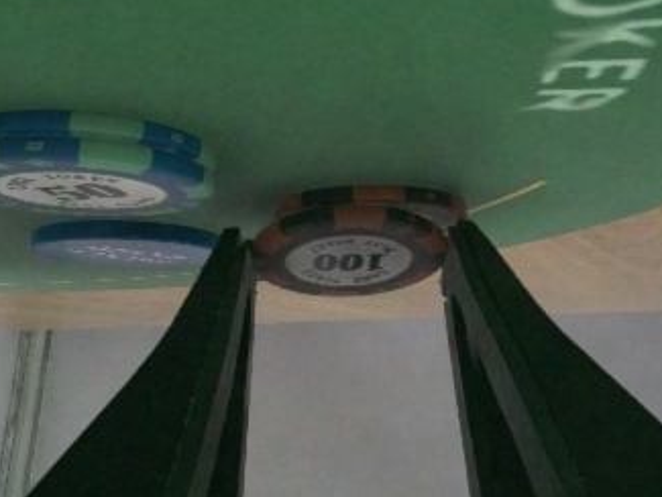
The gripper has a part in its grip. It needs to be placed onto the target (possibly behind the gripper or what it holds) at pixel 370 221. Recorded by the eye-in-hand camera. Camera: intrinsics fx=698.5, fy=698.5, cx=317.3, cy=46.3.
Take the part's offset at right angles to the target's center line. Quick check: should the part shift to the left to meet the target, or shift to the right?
It should shift to the right.
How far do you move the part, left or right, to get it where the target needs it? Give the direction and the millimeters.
5 mm right
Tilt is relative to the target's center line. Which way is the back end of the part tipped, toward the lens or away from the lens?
Toward the lens
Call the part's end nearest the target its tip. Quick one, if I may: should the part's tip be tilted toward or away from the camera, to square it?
Toward
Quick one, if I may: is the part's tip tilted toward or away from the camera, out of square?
Away
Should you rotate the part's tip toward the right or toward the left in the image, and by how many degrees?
Toward the right, 2°
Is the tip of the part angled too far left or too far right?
Too far left
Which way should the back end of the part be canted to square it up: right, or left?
It should be canted left.
